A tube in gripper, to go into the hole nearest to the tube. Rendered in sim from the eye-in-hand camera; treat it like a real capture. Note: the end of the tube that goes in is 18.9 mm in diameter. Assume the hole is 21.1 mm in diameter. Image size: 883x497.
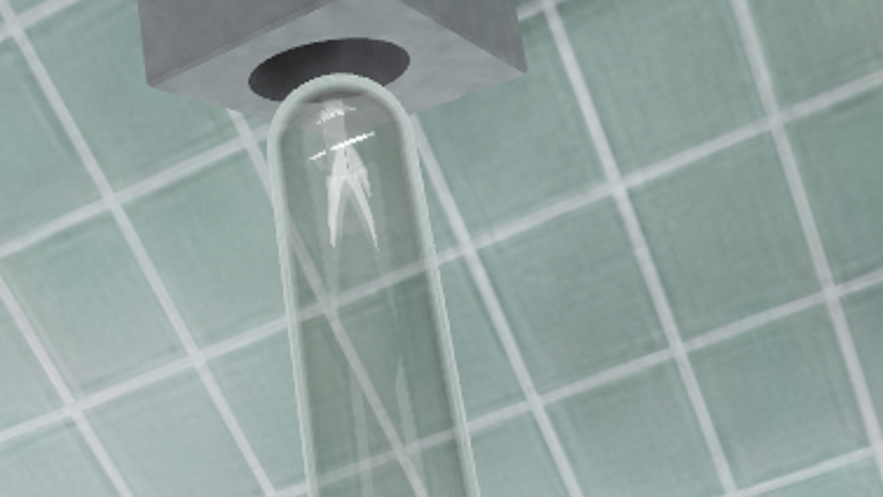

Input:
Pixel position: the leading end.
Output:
(331, 84)

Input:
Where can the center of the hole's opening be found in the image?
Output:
(329, 73)

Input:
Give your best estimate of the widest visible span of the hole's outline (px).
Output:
163 px

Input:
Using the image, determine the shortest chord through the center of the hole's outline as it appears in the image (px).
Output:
61 px

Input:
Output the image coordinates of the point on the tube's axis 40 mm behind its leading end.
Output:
(377, 385)

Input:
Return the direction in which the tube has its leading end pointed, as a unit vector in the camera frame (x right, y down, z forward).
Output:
[-0.14, -0.94, 0.31]

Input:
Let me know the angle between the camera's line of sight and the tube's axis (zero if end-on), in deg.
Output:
61°

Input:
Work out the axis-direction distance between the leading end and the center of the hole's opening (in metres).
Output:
0.0006 m

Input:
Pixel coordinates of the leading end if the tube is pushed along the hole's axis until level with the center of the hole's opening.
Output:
(330, 79)

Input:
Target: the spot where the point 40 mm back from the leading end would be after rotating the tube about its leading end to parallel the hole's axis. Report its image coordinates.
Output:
(378, 388)

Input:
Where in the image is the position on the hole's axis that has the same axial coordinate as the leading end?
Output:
(330, 78)

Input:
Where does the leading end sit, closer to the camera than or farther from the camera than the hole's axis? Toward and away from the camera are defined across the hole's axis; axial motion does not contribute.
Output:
farther

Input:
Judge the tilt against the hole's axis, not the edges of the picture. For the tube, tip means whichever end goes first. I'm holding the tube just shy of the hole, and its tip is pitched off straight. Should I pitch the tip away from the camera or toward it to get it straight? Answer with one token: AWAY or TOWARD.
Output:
TOWARD

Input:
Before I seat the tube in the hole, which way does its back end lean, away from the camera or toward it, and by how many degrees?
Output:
Toward the camera, by 8 degrees.
